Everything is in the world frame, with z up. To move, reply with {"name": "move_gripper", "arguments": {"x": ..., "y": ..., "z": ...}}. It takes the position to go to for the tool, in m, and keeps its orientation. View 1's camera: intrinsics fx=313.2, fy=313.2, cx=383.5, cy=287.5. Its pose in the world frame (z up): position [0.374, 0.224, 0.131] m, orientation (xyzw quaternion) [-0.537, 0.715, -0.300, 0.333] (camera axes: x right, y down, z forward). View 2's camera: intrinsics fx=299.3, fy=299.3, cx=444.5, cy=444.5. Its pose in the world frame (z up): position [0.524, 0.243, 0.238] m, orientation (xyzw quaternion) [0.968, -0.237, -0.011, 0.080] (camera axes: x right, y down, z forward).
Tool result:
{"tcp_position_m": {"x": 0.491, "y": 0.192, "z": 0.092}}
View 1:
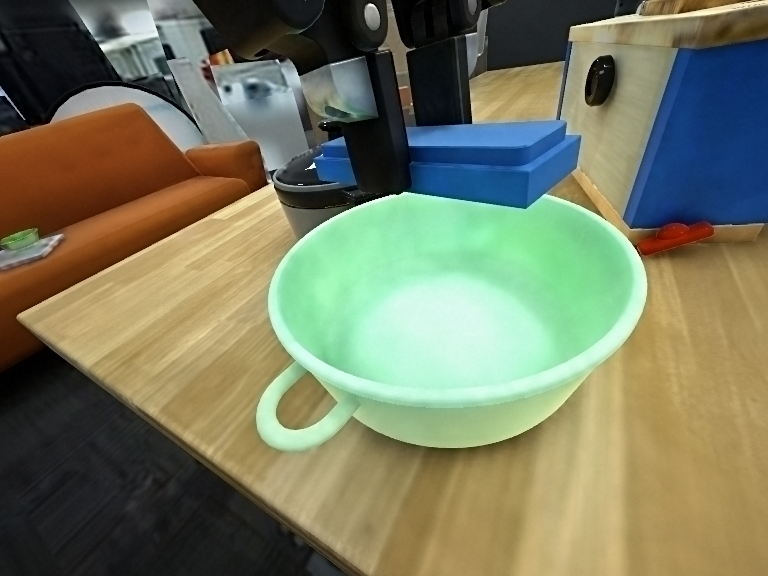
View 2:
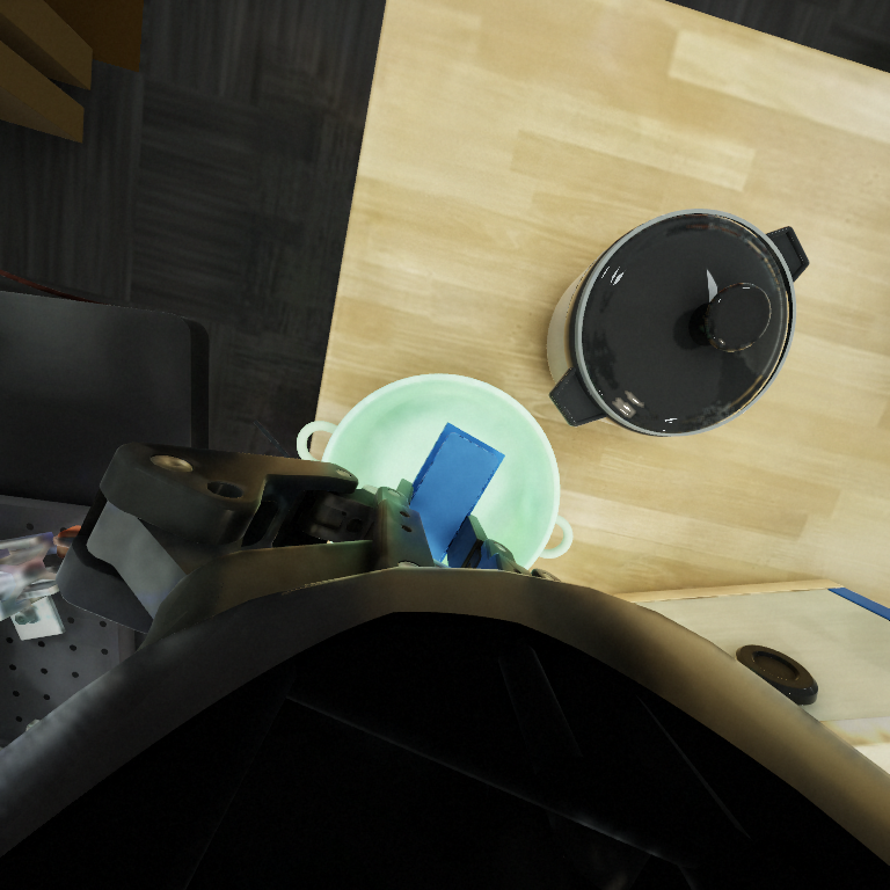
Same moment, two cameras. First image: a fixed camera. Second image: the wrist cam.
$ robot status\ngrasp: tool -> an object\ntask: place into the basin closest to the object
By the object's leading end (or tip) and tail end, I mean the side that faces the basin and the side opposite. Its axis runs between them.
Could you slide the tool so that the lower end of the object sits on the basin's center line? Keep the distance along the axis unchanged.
{"name": "move_gripper", "arguments": {"x": 0.495, "y": 0.187, "z": 0.092}}
